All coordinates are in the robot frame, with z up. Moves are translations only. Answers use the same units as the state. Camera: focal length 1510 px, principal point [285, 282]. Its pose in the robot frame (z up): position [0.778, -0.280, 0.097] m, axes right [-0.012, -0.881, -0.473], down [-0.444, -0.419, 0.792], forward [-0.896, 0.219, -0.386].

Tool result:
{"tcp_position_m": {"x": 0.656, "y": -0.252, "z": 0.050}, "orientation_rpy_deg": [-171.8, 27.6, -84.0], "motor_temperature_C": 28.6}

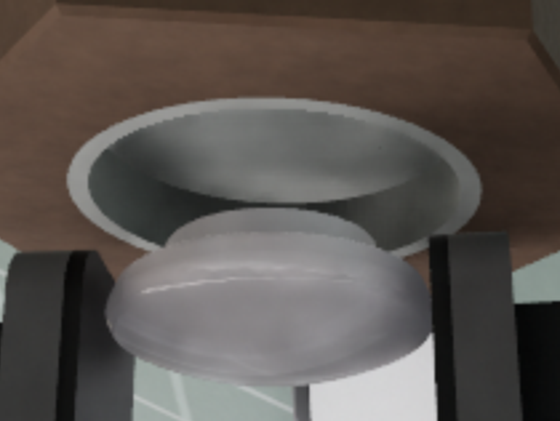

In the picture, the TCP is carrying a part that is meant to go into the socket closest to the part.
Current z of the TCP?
0.050 m
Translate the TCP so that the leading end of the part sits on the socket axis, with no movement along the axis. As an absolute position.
{"x": 0.658, "y": -0.252, "z": 0.050}
